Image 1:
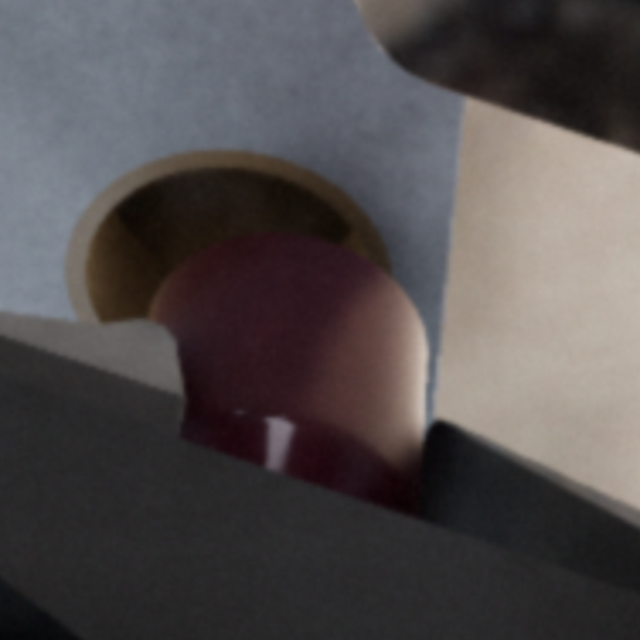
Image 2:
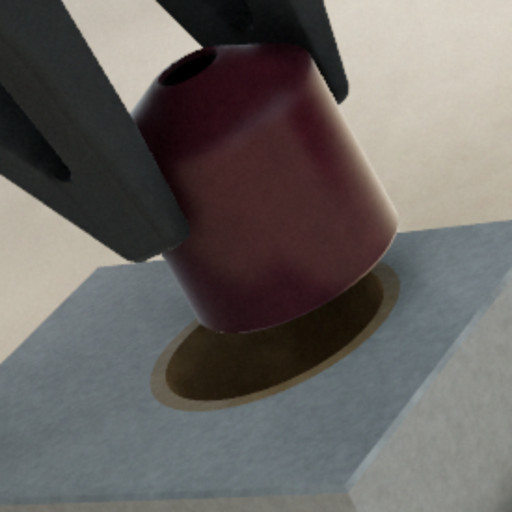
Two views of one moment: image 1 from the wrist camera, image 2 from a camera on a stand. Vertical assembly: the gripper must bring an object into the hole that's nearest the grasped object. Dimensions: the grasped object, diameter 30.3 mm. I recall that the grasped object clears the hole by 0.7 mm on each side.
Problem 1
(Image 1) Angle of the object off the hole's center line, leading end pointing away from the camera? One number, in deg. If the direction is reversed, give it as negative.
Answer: 2
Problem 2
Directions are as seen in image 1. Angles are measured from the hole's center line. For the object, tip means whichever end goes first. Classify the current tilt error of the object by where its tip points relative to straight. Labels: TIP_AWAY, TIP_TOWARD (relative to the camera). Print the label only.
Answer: TIP_AWAY
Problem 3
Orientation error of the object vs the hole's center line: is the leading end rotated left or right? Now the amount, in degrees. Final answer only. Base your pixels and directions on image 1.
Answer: 4° right
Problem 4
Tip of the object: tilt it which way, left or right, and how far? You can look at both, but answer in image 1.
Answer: 4° to the left
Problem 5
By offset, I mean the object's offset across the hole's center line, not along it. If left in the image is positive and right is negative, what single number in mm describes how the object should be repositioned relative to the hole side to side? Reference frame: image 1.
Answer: +6.8 mm
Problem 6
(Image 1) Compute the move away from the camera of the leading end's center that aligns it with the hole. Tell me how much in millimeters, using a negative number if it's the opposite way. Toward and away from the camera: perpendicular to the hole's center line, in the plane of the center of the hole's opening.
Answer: -2.7
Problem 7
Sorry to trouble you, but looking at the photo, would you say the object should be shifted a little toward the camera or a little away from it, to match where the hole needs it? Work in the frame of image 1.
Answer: toward
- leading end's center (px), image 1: (285, 343)
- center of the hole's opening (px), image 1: (227, 282)
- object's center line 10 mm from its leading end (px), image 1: (277, 408)
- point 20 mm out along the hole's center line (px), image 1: (217, 414)
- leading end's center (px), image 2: (297, 265)
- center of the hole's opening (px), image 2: (274, 331)
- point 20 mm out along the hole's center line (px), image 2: (213, 205)
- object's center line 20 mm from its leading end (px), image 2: (229, 143)
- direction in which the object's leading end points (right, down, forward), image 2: [0.41, 0.79, 0.45]
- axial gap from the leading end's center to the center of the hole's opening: 6.1 mm
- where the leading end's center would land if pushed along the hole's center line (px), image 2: (314, 302)
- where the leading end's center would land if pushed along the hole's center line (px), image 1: (286, 306)
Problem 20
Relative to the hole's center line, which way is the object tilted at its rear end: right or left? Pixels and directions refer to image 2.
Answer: left
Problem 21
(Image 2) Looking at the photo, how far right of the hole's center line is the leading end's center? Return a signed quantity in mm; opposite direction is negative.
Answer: 6.6
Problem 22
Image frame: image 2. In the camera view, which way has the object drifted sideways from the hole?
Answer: To the right
